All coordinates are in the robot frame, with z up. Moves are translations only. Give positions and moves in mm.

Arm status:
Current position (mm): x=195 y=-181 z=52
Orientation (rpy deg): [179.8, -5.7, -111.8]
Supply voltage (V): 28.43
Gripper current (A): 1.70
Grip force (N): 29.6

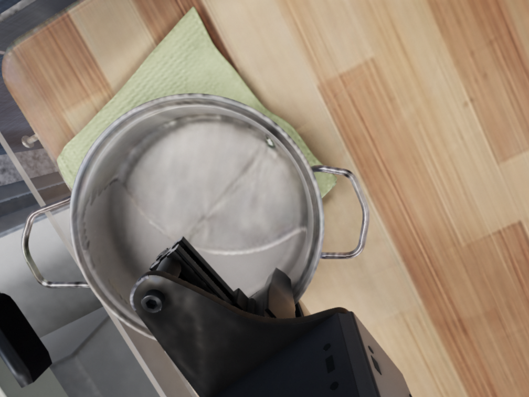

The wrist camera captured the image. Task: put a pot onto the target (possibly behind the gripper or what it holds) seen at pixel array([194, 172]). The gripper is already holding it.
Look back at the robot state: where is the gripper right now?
x=195 y=-181 z=52
